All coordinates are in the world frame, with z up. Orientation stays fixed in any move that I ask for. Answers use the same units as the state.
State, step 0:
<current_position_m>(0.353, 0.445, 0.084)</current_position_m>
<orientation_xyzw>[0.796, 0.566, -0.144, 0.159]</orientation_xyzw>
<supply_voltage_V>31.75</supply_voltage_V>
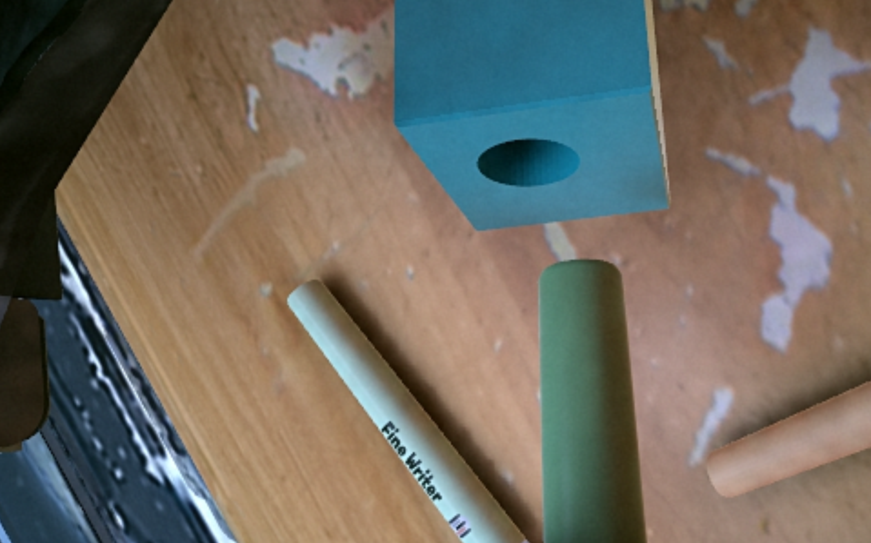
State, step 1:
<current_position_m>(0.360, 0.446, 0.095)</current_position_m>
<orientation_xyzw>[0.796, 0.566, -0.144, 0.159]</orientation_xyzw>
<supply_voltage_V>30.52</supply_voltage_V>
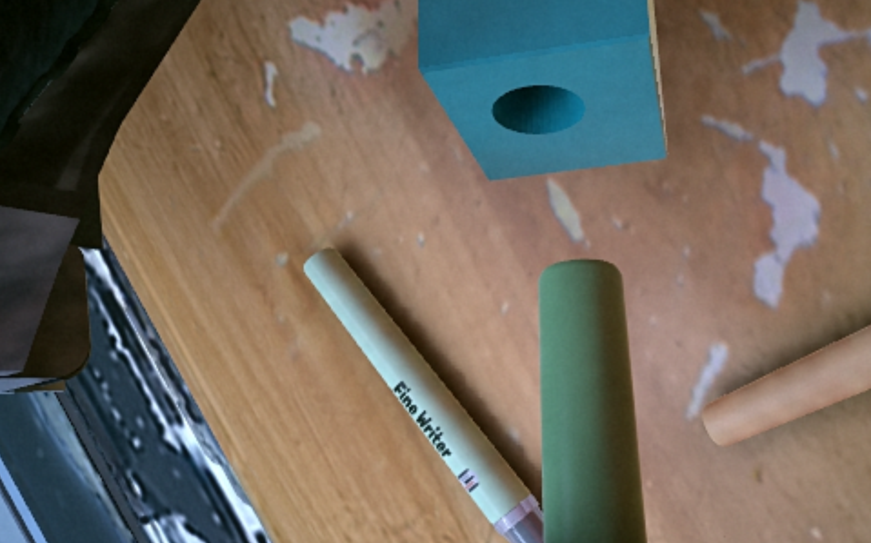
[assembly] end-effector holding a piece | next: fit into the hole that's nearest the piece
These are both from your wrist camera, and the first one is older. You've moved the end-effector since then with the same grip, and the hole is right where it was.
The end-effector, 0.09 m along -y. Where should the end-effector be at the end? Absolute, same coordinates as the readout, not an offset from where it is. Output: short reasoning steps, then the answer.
Now at (0.360, 0.446, 0.095)
Move by (0.000, -0.090, 0.000)
x: 0.360 + 0.000 = 0.360
y: 0.446 - 0.090 = 0.356
z: 0.095 + 0.000 = 0.095
Answer: (0.360, 0.356, 0.095)
